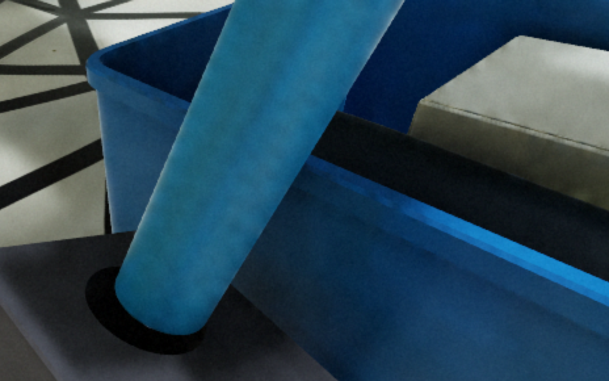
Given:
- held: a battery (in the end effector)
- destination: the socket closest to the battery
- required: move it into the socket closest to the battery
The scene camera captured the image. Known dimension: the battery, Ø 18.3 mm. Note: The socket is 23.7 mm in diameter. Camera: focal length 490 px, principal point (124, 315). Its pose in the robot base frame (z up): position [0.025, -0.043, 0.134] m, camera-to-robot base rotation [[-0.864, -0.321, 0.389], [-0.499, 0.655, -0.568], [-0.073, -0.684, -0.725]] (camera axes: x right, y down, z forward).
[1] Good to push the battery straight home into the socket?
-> Yes. It's lined up and straight, so guide it straight in.
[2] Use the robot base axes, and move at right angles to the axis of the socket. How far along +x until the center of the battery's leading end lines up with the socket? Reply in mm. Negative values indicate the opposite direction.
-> 1.2
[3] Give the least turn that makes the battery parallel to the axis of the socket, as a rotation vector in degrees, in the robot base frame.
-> [1, 0, 0]
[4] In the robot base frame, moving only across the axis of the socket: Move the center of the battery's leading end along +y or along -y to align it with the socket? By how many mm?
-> 1.9 mm +y
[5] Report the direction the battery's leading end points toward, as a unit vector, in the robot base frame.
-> [0.30, 0.29, -0.91]
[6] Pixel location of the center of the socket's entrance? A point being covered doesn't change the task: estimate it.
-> (146, 307)
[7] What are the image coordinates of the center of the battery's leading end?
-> (160, 301)
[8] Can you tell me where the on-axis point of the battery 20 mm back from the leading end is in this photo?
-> (207, 209)
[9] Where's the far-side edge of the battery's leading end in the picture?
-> (172, 278)
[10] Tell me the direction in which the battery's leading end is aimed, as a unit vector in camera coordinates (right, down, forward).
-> [-0.34, 0.72, 0.61]
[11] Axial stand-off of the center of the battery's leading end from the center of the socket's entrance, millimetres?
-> 1.3 mm
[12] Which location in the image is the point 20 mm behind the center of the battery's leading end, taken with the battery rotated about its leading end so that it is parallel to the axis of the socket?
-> (208, 209)
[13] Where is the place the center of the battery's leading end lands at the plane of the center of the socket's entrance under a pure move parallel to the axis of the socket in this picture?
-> (157, 306)
